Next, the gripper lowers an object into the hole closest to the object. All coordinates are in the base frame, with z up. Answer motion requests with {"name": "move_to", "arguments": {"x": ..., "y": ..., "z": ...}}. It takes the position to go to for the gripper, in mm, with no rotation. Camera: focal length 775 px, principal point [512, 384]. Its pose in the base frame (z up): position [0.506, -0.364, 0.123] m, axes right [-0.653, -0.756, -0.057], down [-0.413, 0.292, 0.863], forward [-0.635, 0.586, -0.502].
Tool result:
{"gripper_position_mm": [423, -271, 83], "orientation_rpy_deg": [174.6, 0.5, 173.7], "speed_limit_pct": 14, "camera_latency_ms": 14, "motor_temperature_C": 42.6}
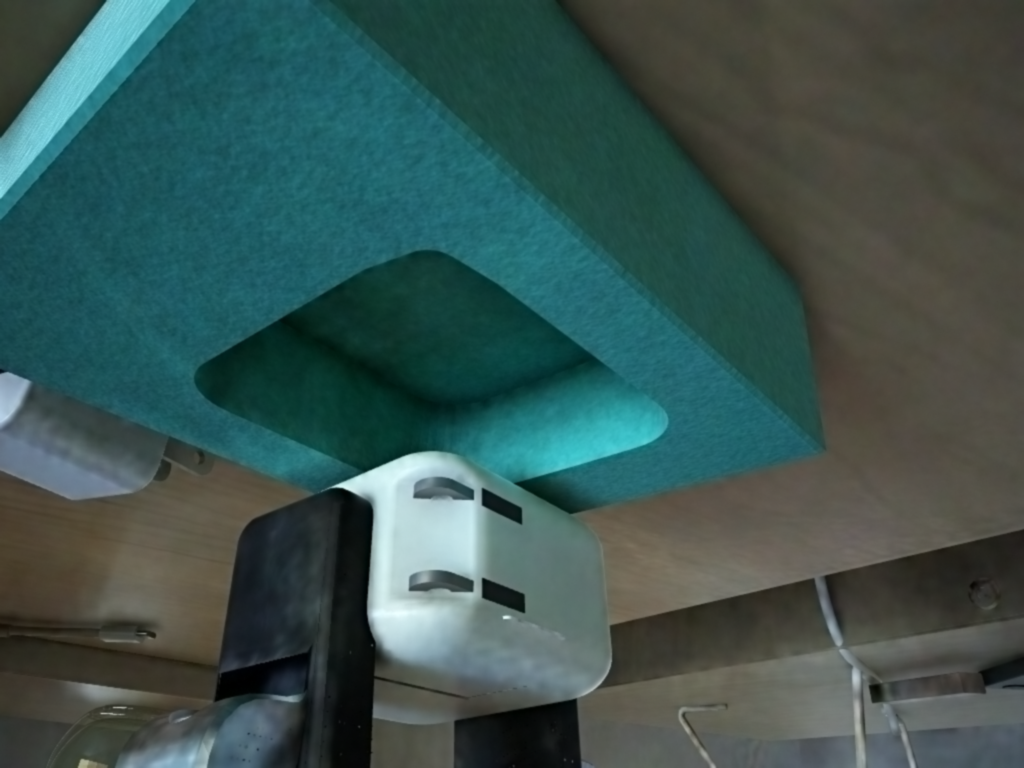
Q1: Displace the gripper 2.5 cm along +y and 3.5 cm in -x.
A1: {"name": "move_to", "arguments": {"x": 388, "y": -246, "z": 83}}
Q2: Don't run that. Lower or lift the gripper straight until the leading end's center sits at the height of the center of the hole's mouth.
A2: {"name": "move_to", "arguments": {"x": 423, "y": -271, "z": 80}}
